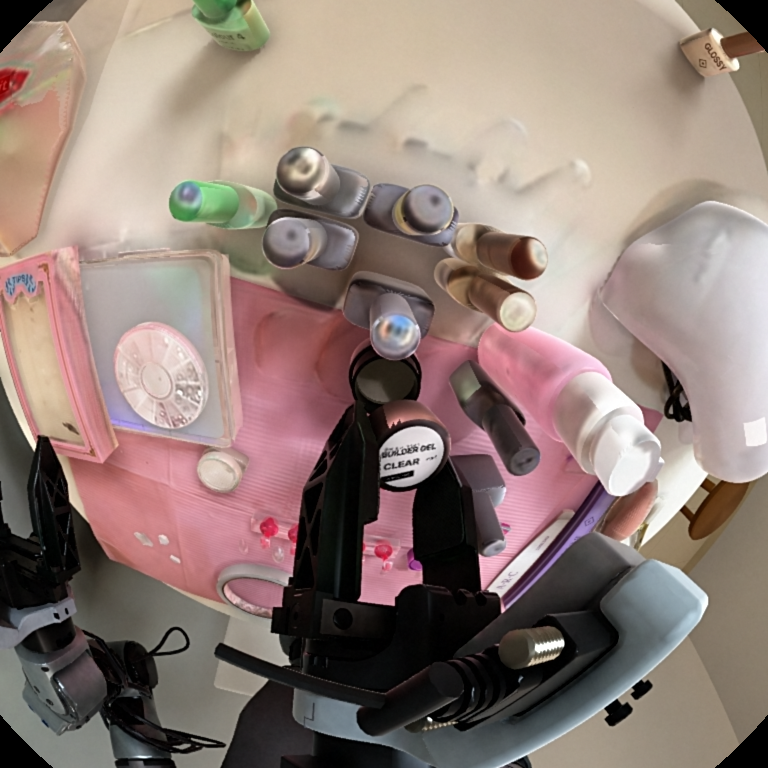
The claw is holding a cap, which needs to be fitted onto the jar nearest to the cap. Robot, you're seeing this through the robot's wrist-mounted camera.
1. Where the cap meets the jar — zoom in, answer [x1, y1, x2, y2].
[270, 290, 490, 510]
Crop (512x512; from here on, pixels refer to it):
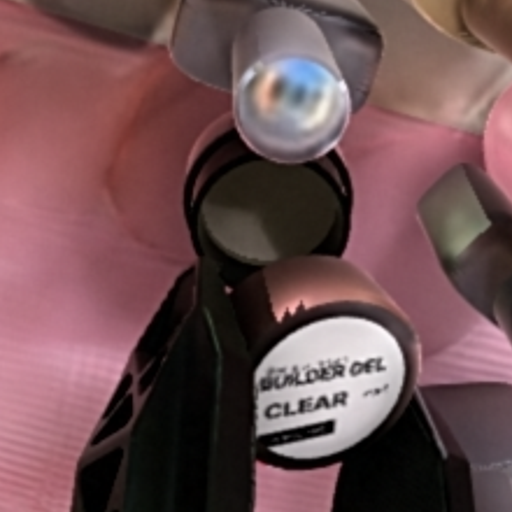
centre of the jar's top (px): [270, 227]
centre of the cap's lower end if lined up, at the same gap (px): [276, 285]
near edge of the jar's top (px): [261, 151]
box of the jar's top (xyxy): [189, 151, 351, 297]
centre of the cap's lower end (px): [297, 344]
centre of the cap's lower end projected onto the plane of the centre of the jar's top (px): [289, 282]
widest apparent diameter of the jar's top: 162 px
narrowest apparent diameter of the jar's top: 145 px
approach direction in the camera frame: [-0.04, -0.43, 0.90]
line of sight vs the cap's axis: 38.4°
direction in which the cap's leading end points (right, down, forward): [-0.30, -0.40, 0.87]

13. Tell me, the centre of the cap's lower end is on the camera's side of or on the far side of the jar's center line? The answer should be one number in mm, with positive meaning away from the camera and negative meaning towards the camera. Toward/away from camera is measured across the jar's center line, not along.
13

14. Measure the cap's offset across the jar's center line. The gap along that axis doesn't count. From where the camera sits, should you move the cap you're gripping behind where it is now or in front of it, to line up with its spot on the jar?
In front

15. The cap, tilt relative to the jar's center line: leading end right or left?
left

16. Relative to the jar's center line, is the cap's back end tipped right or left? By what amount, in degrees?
right, 15.3°
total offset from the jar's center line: 13 mm
